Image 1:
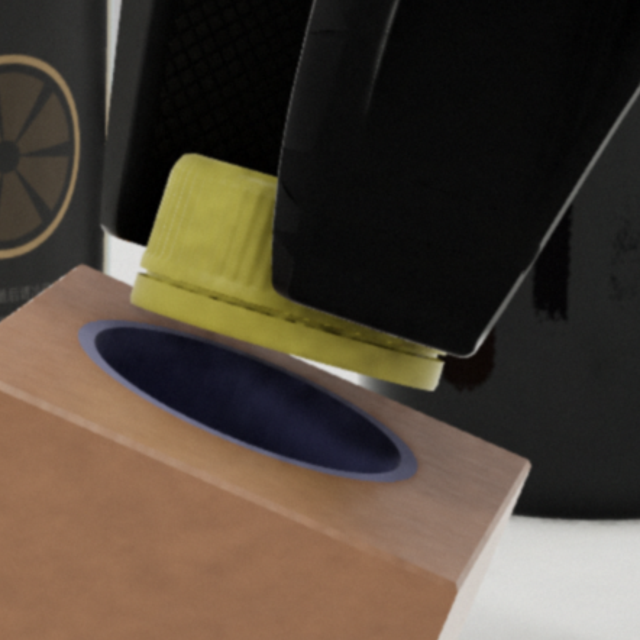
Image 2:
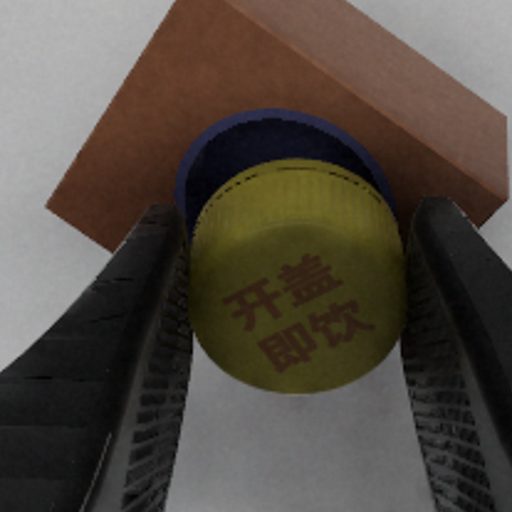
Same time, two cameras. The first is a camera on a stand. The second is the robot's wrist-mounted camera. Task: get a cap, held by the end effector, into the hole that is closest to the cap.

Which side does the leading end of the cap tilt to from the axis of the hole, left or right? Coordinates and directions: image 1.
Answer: right
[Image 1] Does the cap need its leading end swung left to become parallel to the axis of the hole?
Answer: yes
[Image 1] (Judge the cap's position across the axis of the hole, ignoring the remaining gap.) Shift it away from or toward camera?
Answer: Toward
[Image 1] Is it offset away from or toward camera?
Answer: Away
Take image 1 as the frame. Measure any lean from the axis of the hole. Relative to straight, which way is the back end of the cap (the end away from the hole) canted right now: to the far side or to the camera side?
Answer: Far side
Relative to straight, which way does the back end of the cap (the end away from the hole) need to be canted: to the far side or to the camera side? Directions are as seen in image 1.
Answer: Camera side
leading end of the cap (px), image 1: [282, 346]
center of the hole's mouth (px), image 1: [248, 399]
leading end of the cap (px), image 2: [296, 248]
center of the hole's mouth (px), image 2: [282, 212]
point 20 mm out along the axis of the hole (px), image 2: [249, 288]
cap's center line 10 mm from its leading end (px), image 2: [297, 289]
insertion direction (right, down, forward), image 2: [0.22, -0.40, 0.89]
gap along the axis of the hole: 0.5 cm
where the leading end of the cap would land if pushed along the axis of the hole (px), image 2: [303, 230]
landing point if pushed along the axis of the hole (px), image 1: [262, 393]
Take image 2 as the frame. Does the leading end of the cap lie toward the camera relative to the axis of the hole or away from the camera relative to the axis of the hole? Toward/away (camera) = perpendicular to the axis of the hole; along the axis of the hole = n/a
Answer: away
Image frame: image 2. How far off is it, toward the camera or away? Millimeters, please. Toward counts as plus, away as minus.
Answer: -2 mm
